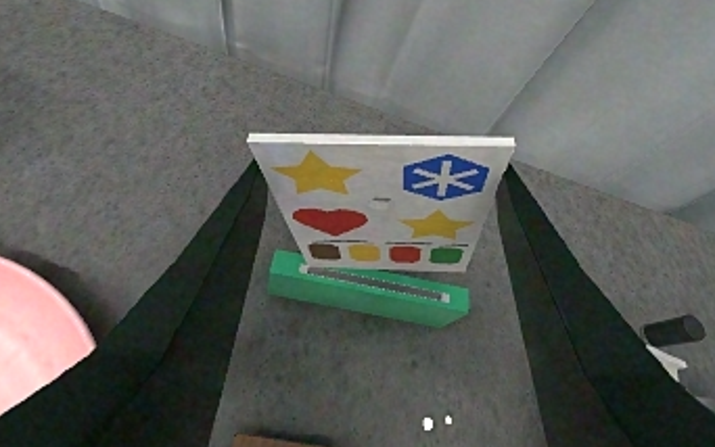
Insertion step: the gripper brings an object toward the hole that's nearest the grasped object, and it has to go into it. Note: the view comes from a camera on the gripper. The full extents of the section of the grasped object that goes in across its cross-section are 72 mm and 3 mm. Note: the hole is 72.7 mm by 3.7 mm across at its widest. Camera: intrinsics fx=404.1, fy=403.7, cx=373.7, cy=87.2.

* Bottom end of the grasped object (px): (385, 266)
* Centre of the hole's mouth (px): (375, 283)
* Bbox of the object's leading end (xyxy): [308, 260, 464, 272]
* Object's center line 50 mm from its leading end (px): (383, 221)
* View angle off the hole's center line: 18 deg
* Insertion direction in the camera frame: [-0.22, 0.62, 0.76]
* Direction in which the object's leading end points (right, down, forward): [0.04, 0.66, 0.75]
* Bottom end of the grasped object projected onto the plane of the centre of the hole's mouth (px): (370, 284)
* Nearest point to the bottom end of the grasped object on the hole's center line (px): (391, 265)
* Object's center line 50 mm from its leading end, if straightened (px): (417, 227)

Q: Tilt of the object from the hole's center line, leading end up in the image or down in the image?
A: Down

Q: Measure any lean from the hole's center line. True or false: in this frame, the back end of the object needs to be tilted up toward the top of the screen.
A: False

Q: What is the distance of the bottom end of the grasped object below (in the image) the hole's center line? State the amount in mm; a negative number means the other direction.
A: 0

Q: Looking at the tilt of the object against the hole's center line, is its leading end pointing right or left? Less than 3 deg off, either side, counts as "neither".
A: Right

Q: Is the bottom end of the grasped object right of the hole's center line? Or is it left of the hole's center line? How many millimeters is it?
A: Left, 3 mm

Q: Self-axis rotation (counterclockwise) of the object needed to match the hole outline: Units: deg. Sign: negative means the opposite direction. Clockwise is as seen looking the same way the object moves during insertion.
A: -5

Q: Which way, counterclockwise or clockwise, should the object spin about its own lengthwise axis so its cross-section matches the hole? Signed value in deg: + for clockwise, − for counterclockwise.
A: 5
